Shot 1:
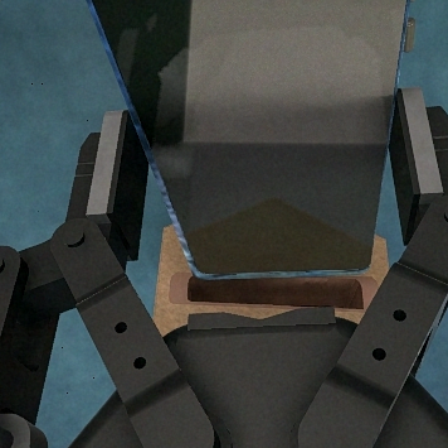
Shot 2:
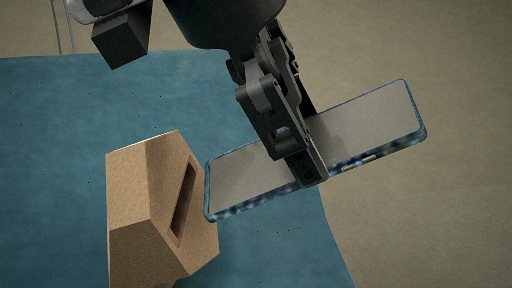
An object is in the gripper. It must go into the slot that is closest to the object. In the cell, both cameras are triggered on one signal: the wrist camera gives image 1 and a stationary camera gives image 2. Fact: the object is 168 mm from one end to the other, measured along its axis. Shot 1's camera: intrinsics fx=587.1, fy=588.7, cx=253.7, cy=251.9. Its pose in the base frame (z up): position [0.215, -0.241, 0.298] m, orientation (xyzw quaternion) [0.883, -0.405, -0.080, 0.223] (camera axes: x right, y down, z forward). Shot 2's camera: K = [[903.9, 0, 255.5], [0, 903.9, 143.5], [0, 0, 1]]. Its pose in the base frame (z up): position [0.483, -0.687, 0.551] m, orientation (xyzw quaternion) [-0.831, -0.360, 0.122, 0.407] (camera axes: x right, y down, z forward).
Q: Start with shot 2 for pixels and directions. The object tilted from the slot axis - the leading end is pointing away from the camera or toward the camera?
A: toward
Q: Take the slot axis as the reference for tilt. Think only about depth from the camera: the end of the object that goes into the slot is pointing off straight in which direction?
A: Toward the camera
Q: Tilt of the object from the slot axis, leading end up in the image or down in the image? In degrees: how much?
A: down, 6°
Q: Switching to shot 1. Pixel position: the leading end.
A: (280, 269)
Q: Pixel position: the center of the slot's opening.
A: (275, 289)
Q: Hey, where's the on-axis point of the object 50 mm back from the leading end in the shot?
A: (271, 195)
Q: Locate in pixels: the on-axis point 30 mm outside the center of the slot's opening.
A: (283, 254)
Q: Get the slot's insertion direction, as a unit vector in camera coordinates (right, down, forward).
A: [-0.07, 0.52, 0.85]
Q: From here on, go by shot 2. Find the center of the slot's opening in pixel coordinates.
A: (184, 199)
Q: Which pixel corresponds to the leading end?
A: (205, 192)
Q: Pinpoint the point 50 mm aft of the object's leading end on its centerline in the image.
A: (266, 167)
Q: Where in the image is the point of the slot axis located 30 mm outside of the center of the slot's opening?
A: (219, 189)
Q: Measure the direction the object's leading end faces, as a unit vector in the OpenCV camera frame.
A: [-0.90, 0.38, 0.23]
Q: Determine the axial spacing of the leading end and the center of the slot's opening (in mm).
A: 18.9 mm
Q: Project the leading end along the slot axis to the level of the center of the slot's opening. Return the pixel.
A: (183, 199)
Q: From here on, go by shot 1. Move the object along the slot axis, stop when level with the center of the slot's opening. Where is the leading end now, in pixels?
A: (275, 291)
